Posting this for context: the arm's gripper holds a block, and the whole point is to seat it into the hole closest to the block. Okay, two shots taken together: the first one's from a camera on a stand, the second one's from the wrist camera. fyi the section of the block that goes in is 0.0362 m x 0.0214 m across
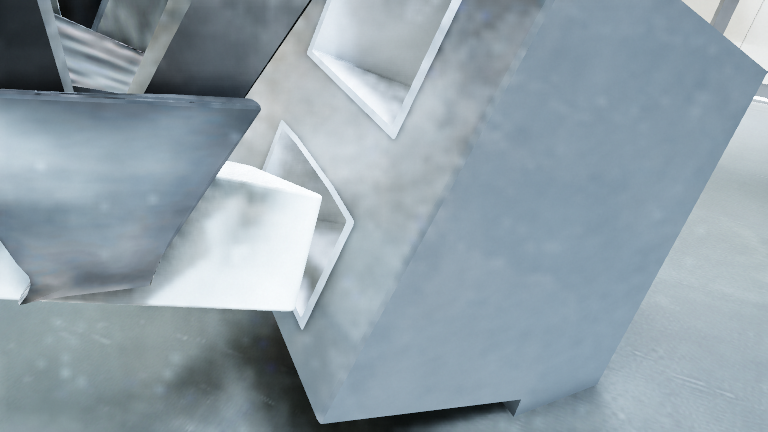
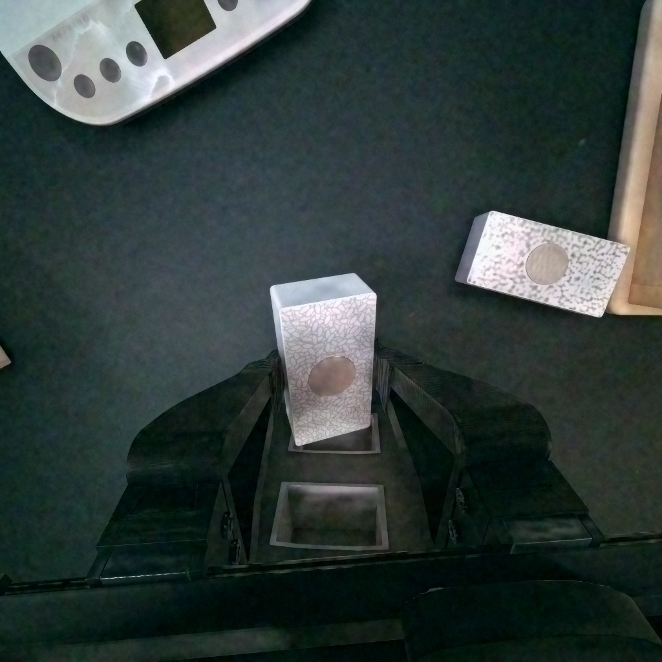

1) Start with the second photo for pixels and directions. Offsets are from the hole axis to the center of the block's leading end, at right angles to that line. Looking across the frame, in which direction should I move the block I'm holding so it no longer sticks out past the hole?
To the right.
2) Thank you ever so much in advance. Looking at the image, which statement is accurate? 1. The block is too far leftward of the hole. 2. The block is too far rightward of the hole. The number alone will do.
1
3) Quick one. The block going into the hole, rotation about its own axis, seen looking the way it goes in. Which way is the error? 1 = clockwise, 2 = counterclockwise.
2
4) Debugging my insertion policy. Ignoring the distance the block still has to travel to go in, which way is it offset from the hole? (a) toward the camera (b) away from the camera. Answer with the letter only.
b
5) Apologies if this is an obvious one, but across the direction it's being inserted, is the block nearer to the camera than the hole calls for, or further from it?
further
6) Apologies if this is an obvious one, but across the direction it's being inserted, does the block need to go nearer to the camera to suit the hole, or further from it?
nearer
